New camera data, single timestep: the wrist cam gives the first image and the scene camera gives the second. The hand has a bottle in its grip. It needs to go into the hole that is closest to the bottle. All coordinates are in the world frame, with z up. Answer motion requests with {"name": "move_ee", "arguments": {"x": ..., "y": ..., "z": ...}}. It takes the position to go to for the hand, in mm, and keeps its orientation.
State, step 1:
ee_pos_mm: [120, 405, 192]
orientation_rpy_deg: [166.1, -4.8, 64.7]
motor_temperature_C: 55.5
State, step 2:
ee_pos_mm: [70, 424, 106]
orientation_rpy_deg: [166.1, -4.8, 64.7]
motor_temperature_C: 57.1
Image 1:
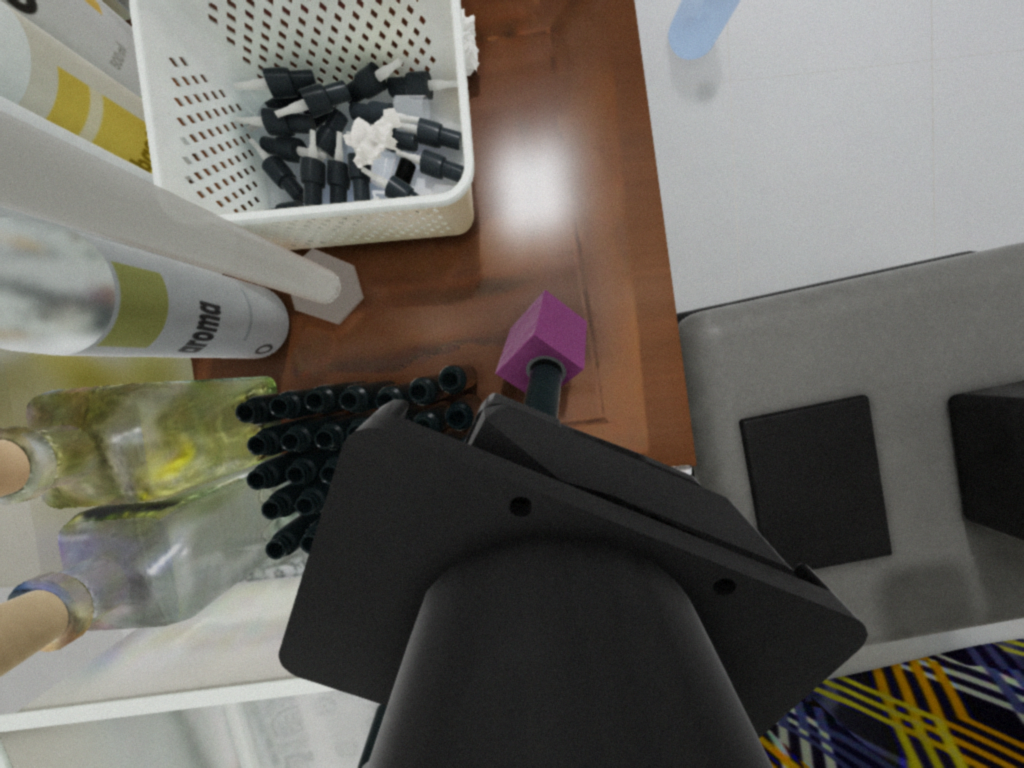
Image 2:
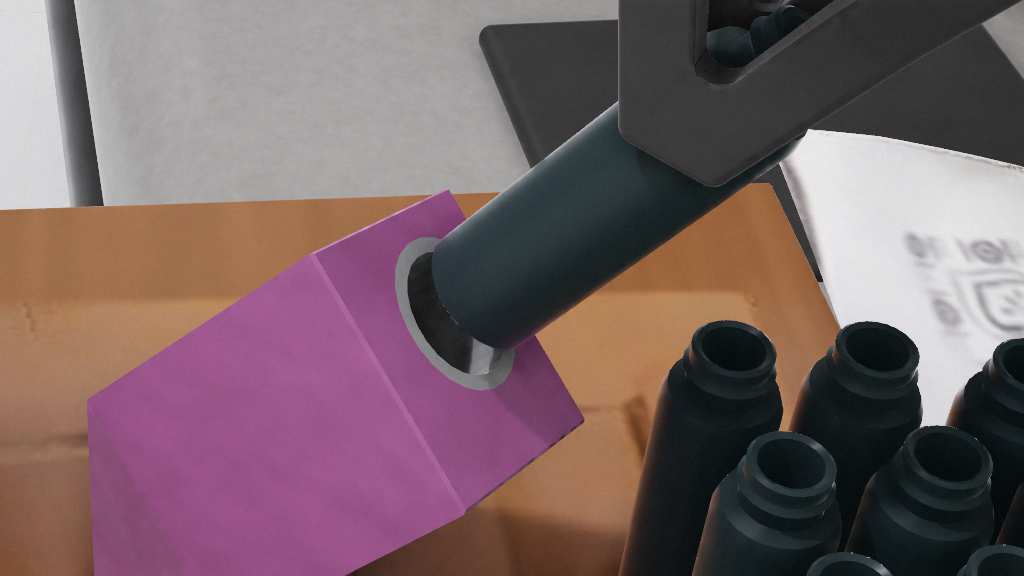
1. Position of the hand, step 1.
[120, 405, 192]

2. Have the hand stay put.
{"name": "move_ee", "arguments": {"x": 70, "y": 424, "z": 106}}
